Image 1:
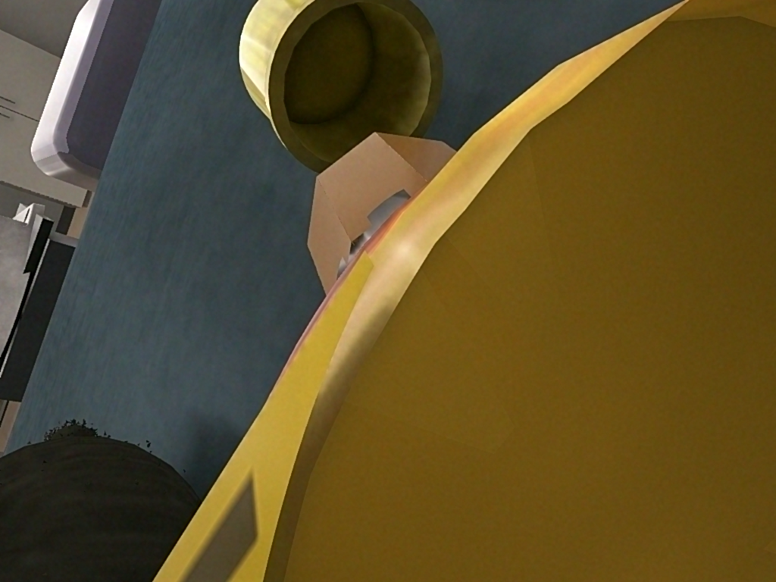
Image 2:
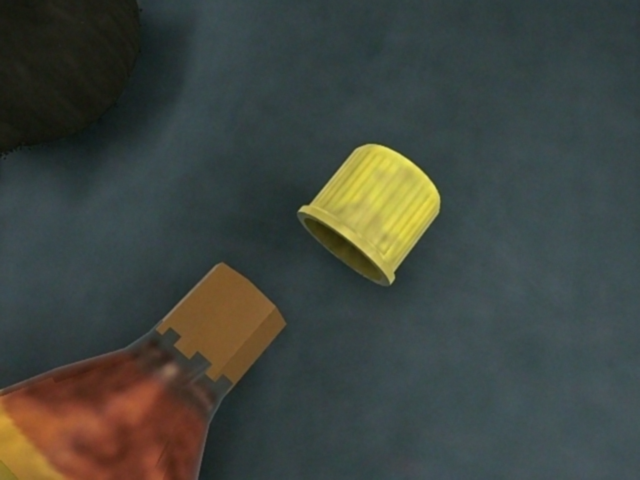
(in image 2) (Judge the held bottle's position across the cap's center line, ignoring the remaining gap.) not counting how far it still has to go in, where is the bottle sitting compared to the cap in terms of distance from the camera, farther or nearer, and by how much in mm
farther, 4.0 mm

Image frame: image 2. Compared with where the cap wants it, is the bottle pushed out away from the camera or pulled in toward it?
Pushed out

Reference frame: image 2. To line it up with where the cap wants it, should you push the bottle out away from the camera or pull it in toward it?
Pull in

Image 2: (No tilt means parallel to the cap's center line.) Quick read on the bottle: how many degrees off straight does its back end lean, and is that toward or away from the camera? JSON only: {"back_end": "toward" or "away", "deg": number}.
{"back_end": "toward", "deg": 12}

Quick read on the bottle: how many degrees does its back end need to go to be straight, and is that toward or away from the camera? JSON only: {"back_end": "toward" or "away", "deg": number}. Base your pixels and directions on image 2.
{"back_end": "away", "deg": 12}

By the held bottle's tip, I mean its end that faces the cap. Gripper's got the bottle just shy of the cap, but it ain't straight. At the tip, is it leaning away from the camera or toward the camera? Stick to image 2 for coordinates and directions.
Away

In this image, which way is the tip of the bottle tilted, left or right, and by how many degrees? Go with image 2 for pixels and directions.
Right, 3 degrees

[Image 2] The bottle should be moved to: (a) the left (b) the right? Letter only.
b
